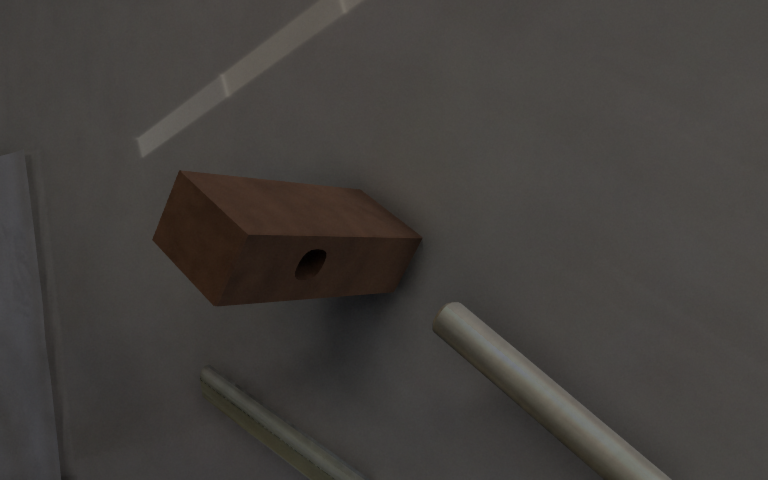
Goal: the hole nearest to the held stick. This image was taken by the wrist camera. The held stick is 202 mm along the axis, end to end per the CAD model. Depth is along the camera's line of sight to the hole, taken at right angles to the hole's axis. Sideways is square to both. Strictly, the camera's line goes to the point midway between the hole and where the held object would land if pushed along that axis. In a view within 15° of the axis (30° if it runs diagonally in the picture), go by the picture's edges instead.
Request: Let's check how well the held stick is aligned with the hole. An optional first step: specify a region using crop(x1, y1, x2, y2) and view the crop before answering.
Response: crop(280, 150, 580, 450)
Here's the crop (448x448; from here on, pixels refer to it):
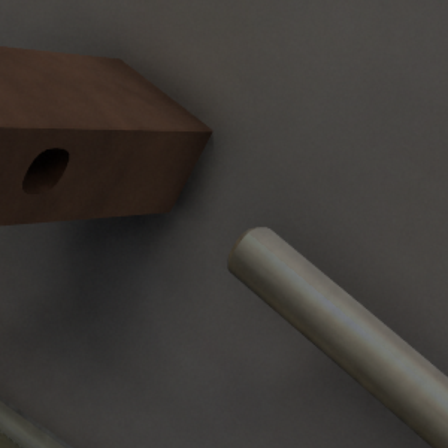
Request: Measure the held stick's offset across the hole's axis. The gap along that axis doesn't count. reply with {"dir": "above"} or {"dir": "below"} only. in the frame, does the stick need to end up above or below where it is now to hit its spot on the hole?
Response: {"dir": "below"}
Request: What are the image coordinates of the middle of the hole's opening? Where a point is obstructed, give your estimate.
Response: (46, 171)
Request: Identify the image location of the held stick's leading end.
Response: (244, 245)
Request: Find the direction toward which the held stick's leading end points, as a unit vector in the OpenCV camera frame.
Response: [-0.66, -0.53, 0.53]
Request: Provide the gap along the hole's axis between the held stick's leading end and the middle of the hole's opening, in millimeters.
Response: 29.1
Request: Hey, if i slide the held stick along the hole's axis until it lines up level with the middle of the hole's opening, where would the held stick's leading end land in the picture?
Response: (90, 117)
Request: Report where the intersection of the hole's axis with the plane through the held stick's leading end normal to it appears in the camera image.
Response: (195, 306)
